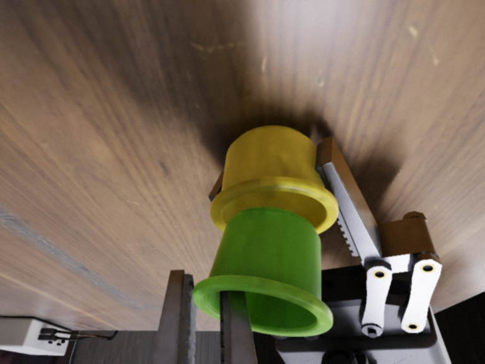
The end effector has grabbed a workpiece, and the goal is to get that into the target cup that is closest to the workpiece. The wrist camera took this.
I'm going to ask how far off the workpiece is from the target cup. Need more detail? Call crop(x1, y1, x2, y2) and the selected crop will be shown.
crop(180, 144, 400, 364)
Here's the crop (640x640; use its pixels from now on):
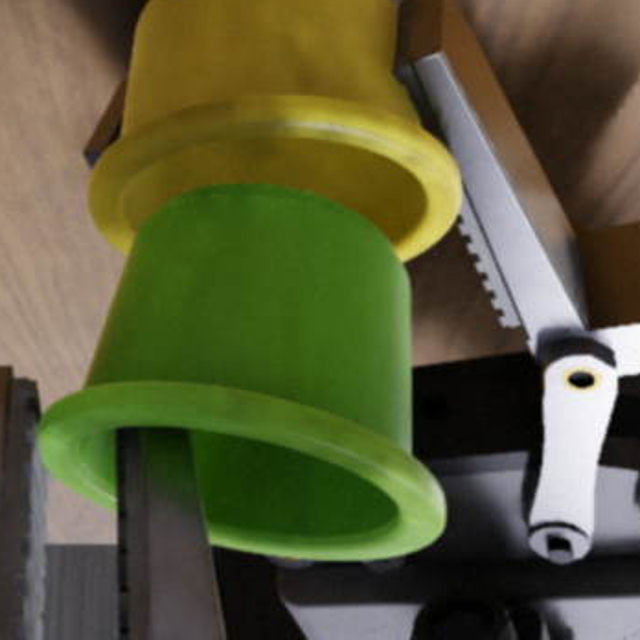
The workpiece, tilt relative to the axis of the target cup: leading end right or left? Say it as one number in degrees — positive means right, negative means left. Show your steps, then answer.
Leading end at (270, 254)
30 mm back along its center line: (237, 461)
If it were straight, that would be at (280, 472)
The difference has a component of 42.4 px left
At about 7.94 px/mm, that's 42.4 / 7.94 = 5.3 mm
Its rear end leans asin(5.3 / 30) = 10° that way, so its leading end points right
=> +10
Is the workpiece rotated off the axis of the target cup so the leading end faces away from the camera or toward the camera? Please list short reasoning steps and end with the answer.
If it were straight, the workpiece would be seen about 66° from end-on
It's seen about 60° from end-on
Its rear end leans 66 - 60 = 6° toward the camera, so its leading end points away from the camera
=> away
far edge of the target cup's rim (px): (274, 278)
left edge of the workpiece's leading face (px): (149, 239)
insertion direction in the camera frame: [0.01, -0.84, 0.55]
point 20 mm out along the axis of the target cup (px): (277, 349)
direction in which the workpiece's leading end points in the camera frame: [0.20, -0.77, 0.61]
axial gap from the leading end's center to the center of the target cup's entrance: 6.1 mm
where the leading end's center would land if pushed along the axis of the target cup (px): (269, 217)
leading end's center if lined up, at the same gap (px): (273, 255)
